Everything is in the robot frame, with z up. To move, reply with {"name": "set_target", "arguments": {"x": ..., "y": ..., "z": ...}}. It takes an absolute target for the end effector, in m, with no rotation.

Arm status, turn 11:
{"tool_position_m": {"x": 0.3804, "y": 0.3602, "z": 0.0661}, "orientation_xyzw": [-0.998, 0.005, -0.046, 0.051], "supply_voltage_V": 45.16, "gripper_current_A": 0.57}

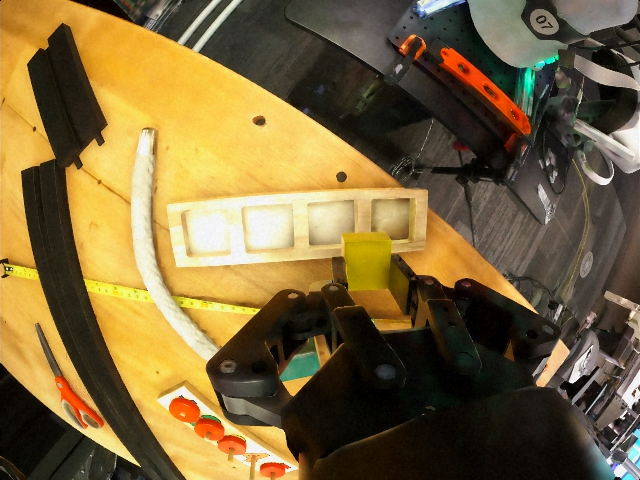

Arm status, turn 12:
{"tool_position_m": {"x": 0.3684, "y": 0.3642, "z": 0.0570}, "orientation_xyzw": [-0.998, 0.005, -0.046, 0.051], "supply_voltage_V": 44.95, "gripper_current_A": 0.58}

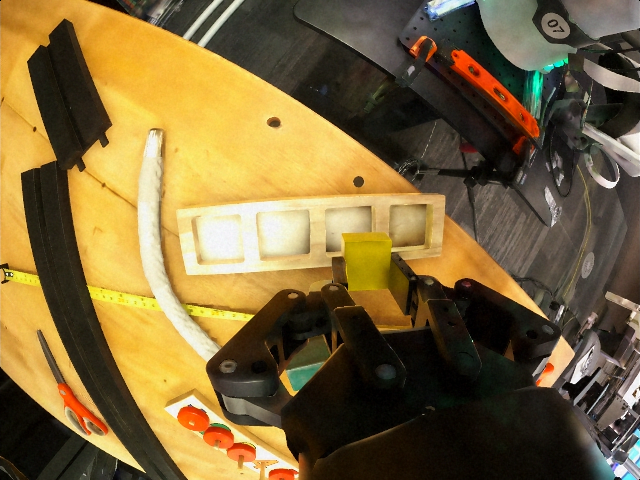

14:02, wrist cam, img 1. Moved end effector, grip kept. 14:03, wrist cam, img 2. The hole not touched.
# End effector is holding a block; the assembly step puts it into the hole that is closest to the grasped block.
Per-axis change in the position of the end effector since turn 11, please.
{"x": -0.0120, "y": 0.0040, "z": -0.0091}
